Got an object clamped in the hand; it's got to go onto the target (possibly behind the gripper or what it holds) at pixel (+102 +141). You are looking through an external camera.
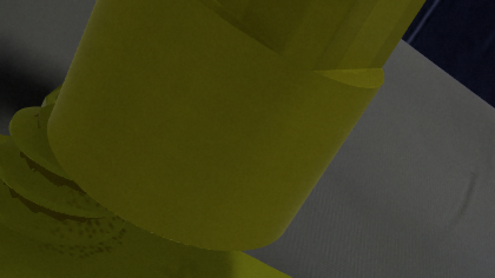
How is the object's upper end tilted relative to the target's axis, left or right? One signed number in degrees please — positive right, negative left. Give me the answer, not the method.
-4

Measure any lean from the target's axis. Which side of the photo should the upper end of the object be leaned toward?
The right.

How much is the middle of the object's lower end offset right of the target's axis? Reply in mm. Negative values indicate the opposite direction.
12.6
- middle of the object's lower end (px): [181, 170]
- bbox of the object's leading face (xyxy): [45, 96, 287, 253]
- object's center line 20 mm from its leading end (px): [230, 78]
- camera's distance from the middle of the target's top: 11.8 cm
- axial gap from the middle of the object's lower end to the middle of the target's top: 2.4 mm
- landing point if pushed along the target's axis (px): [175, 180]
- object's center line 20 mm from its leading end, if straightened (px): [238, 83]
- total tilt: 4 deg
